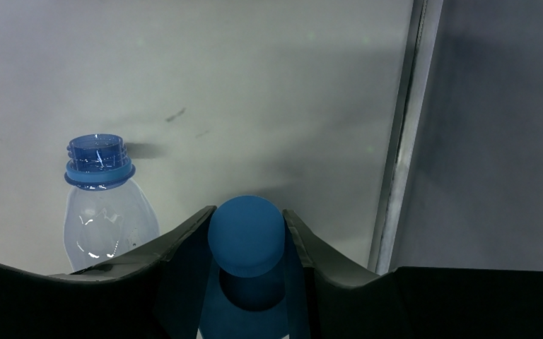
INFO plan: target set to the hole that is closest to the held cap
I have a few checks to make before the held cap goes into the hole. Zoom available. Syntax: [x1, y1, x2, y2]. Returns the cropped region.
[150, 149, 340, 339]
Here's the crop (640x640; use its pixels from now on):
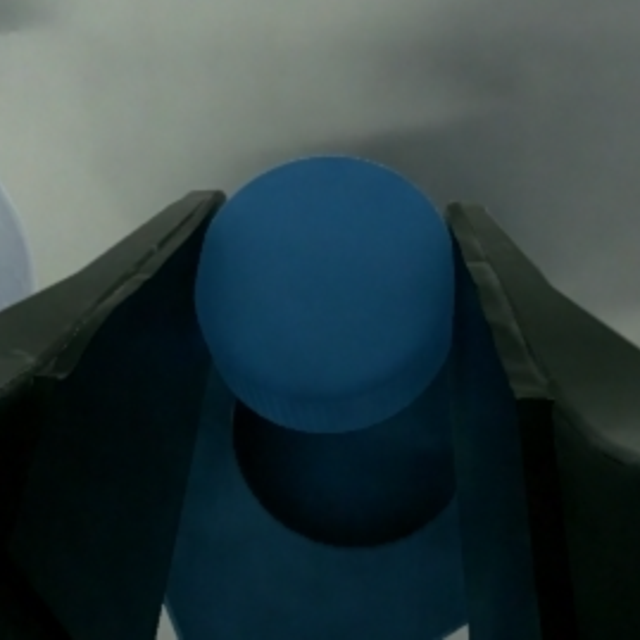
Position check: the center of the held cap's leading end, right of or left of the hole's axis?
left
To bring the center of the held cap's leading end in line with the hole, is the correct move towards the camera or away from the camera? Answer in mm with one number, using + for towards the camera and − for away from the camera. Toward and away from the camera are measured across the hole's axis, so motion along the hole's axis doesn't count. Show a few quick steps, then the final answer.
Leading end at (332, 306), hole at (355, 413)
Gap along the axis ≈ 26.6 mm
Pushed straight in, it lands at (321, 369)
Its miss has a component of 36.3 px away from the camera
Scale that way ≈ 6.75 px/mm
Offset = 36.3 / 6.75 = 5.4 mm
Answer: +5.4
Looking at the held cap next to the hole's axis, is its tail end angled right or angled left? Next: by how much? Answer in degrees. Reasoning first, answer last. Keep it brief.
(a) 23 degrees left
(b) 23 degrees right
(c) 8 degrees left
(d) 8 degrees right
Leading end at (332, 306)
10 mm back along its center line: (325, 274)
If it were straight, that would be at (336, 276)
The difference has a component of 11.6 px left
At about 8.23 px/mm, that's 11.6 / 8.23 = 1.4 mm
Its tail end leans asin(1.4 / 10) = 8° that way, so its leading end points right
Answer: c
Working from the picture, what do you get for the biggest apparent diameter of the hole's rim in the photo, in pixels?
252
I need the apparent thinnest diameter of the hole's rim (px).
245
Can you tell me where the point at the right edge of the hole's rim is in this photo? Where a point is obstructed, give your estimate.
(476, 440)
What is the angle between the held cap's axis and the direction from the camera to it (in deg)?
23
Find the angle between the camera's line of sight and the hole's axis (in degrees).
15
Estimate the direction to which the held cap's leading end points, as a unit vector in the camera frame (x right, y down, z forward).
[0.02, 0.58, 0.82]
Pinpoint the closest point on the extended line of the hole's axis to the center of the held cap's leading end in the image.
(372, 356)
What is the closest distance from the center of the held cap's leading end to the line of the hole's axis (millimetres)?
8.3
